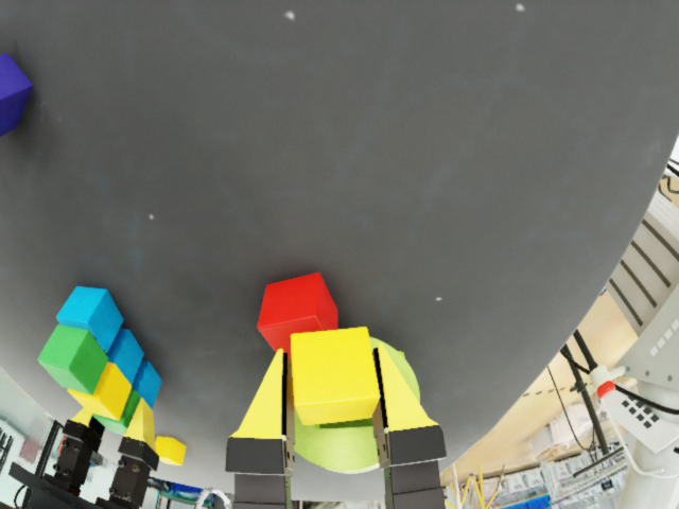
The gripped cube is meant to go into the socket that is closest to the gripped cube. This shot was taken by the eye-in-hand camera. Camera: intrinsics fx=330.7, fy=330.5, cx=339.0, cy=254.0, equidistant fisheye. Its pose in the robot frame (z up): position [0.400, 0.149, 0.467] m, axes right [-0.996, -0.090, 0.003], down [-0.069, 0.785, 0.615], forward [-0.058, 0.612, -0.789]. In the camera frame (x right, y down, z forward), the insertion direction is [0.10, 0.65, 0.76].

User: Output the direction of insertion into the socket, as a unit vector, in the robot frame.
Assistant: [-0.19, 0.96, -0.20]
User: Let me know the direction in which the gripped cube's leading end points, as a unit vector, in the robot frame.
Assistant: [-0.08, 0.98, -0.17]
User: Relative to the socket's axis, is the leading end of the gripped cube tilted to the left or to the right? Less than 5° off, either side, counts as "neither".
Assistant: left
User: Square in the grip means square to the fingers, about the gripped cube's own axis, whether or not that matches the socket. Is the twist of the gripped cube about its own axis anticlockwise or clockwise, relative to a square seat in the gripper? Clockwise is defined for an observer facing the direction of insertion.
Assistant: anticlockwise
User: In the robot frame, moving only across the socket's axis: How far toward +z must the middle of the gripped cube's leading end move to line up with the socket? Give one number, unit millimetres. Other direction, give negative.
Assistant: -1
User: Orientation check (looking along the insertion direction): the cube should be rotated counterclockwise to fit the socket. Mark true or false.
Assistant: False
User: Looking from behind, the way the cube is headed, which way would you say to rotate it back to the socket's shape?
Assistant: Clockwise.
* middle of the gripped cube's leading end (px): (333,390)
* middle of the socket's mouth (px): (345,397)
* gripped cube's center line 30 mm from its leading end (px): (333,364)
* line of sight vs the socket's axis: 16°
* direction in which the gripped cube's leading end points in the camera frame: [-0.01, 0.68, 0.74]
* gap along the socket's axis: 17 mm
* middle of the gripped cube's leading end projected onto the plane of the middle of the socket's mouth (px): (337,400)
